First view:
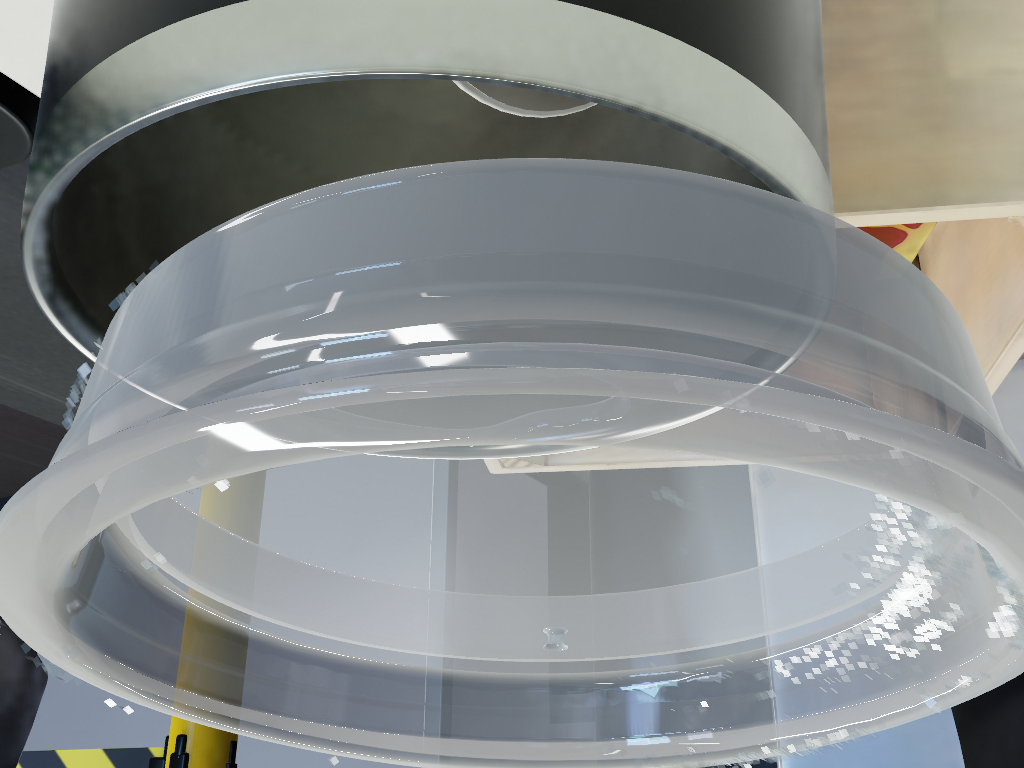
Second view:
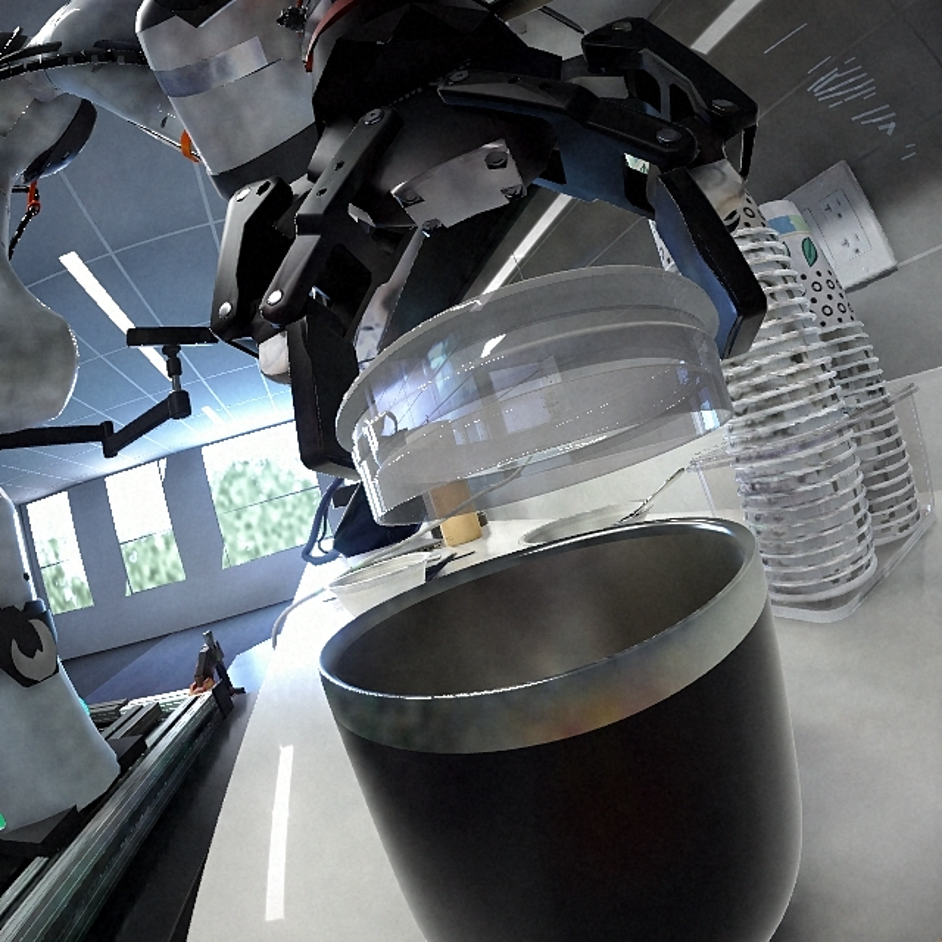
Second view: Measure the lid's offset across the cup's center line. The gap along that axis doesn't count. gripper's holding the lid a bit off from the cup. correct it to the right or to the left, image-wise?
to the left
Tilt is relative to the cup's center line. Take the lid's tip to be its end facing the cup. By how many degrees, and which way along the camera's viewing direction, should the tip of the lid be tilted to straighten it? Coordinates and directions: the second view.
8° away from the camera
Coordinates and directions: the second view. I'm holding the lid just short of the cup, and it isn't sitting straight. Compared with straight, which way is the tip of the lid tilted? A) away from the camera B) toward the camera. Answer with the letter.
B
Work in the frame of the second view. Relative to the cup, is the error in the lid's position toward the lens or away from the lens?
Away from the lens
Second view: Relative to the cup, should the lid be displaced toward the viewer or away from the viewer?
Toward the viewer
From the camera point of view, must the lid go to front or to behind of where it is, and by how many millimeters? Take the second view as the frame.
To front, 10 mm
